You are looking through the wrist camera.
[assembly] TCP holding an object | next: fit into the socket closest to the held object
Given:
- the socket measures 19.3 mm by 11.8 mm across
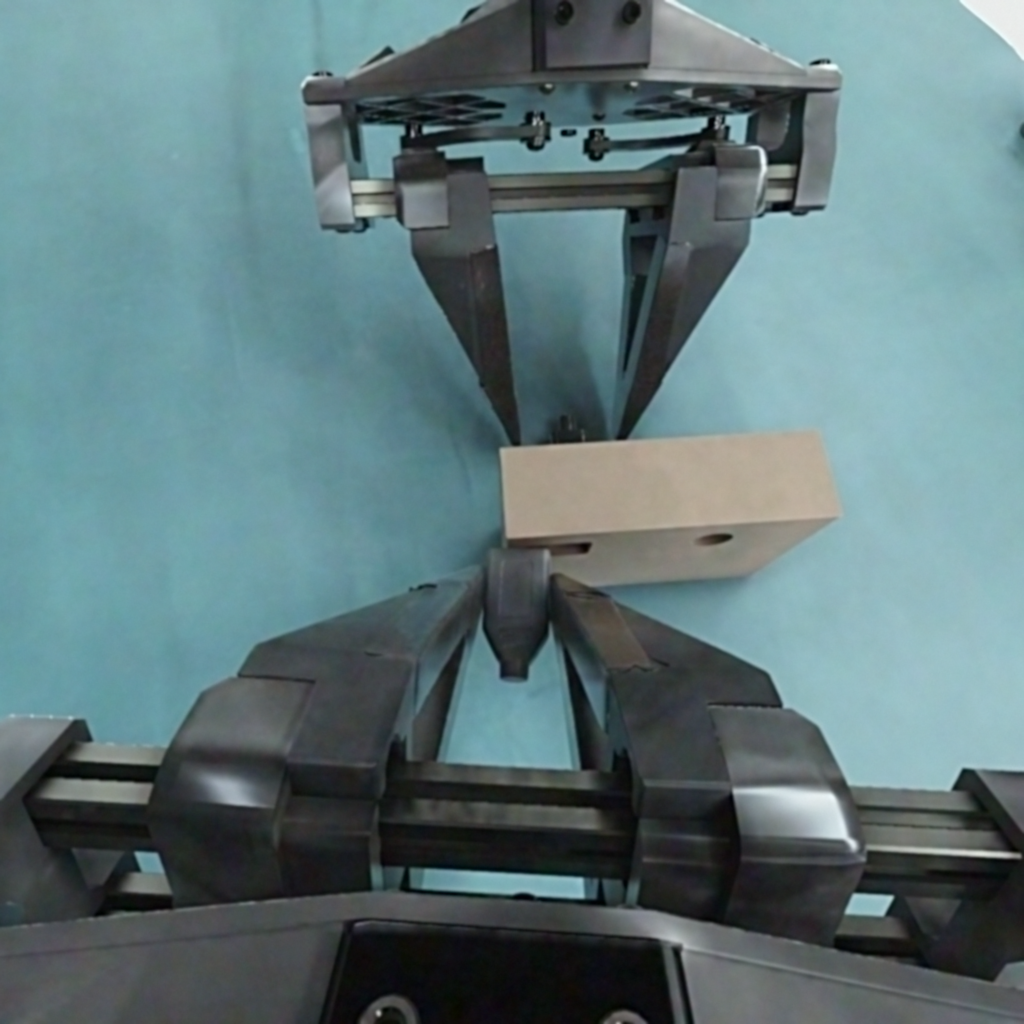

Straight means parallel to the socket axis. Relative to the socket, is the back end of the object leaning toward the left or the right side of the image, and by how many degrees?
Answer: Toward the left side, 6.4 degrees

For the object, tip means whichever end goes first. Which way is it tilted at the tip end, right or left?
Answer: right

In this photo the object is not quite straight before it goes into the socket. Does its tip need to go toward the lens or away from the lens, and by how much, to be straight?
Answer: Toward the lens, 7.2°

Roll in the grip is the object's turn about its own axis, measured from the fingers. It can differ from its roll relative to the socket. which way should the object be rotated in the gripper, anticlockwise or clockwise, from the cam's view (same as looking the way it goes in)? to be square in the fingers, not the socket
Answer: clockwise

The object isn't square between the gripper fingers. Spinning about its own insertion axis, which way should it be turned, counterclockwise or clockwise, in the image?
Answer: clockwise

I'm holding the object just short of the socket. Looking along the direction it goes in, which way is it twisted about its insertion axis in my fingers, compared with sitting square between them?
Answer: Counterclockwise

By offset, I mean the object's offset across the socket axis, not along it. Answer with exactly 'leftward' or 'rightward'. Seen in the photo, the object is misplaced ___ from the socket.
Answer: leftward

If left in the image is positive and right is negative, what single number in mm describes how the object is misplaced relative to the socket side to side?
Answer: +10.8 mm

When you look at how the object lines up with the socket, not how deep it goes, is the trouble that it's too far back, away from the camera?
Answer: No

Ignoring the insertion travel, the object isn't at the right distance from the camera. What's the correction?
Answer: Move it farther from the camera.

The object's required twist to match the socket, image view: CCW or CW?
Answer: CW
